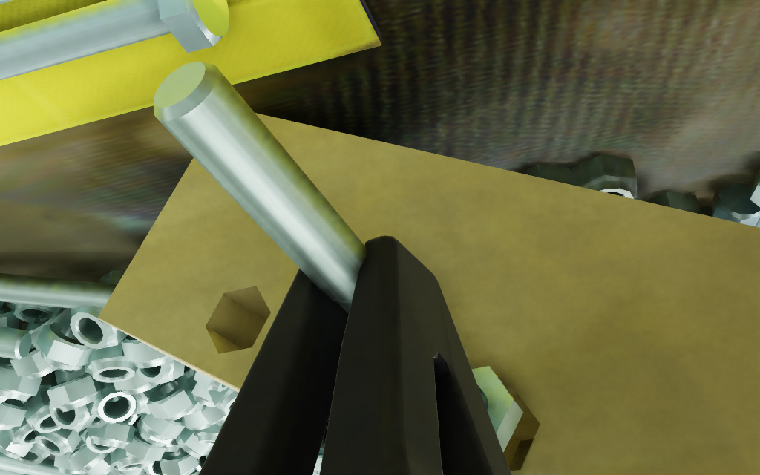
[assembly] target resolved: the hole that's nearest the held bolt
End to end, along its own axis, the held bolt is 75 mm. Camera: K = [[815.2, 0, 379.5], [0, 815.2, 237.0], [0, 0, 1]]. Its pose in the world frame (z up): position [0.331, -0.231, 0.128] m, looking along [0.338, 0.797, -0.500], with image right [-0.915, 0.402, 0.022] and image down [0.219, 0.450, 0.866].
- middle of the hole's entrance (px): (492, 430)
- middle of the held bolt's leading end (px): (479, 422)
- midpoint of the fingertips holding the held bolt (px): (370, 262)
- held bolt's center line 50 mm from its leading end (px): (316, 238)
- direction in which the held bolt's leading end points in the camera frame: [0.46, 0.58, 0.67]
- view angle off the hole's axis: 23°
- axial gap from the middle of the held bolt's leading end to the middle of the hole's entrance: 5.5 mm
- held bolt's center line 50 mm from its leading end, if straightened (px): (332, 299)
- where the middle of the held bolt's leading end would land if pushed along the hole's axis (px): (490, 431)
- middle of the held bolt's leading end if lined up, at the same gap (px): (482, 421)

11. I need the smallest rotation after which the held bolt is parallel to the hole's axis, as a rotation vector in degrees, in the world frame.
[-10, 0, -3]

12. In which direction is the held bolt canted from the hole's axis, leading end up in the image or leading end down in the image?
down

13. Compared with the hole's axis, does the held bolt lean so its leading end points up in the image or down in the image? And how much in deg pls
down, 10°

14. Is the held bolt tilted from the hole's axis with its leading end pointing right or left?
right

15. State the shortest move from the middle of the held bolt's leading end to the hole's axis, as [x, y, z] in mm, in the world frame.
[-0.4, 0.0, -0.1]

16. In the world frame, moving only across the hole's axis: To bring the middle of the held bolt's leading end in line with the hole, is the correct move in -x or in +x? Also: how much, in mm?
-x, 0.4 mm
